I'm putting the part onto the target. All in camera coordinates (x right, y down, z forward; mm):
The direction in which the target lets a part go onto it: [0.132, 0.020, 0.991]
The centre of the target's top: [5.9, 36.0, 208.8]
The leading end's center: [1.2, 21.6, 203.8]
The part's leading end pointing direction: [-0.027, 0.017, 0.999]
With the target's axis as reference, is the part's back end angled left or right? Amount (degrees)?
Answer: Right, 9.1 degrees
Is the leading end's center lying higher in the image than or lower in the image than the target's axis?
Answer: Higher
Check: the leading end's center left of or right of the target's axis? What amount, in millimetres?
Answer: Left, 4.0 mm
